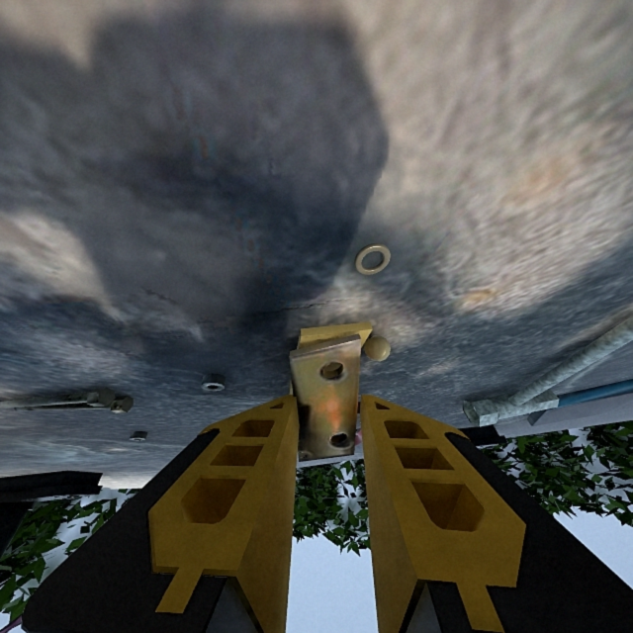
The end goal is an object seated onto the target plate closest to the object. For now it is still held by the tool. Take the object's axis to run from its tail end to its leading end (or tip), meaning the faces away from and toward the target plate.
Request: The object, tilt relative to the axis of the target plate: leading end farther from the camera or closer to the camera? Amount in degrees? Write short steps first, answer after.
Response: If it were straight, the object would be seen about 74° from end-on
It's seen about 48° from end-on
Its tail end leans 74 - 48 = 26° closer to the camera, so its leading end points farther from the camera
So: farther, 26 deg

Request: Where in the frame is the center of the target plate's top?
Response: x=321, y=371

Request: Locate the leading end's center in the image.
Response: x=324, y=403

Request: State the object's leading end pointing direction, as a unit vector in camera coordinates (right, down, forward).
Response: [-0.02, -0.42, 0.91]

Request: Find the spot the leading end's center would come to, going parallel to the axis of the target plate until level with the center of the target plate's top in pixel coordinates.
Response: x=320, y=371

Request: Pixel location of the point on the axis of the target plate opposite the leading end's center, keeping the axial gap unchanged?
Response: x=324, y=403
